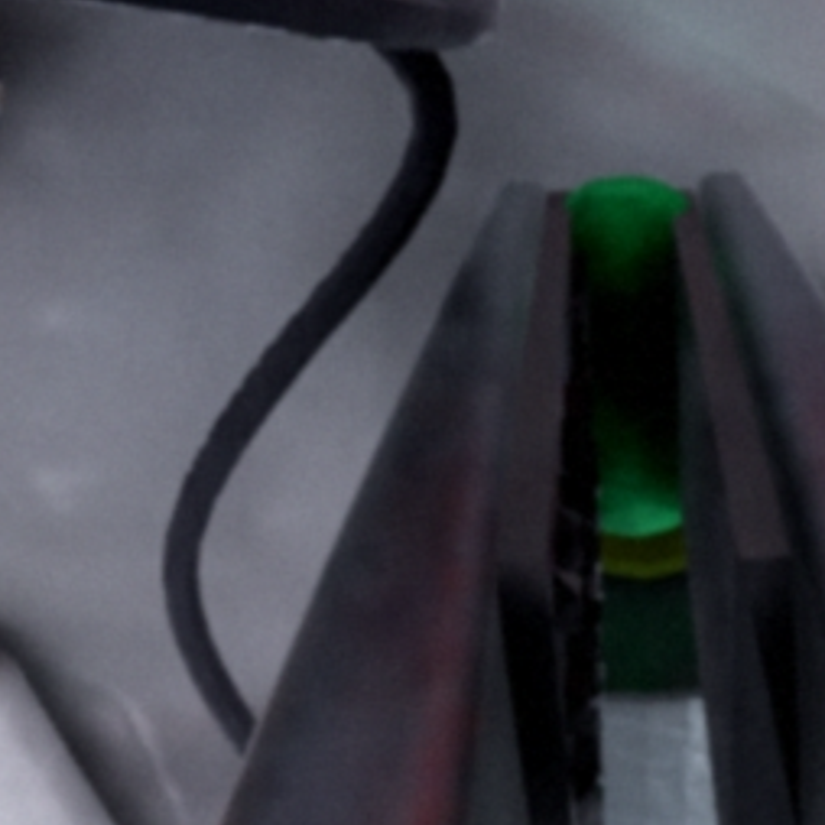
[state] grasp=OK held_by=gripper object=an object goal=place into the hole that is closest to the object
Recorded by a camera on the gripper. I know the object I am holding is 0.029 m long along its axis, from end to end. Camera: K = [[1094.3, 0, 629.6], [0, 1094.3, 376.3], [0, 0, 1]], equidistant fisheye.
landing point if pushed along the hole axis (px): (637, 578)
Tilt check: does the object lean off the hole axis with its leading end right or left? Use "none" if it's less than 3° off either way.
none
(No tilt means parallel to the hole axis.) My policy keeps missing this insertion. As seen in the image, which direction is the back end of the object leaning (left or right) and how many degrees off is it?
Left, 2 degrees
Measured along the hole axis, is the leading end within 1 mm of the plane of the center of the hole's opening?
no
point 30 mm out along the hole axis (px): (636, 214)
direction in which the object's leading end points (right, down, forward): [0.04, 0.91, 0.41]
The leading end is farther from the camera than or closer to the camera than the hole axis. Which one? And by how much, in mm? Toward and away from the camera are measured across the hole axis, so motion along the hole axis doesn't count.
10.3 mm closer
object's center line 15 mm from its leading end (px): (629, 354)
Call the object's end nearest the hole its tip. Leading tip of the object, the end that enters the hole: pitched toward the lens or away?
Toward the lens
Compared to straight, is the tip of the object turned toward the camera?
Yes
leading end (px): (636, 517)
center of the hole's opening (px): (639, 511)
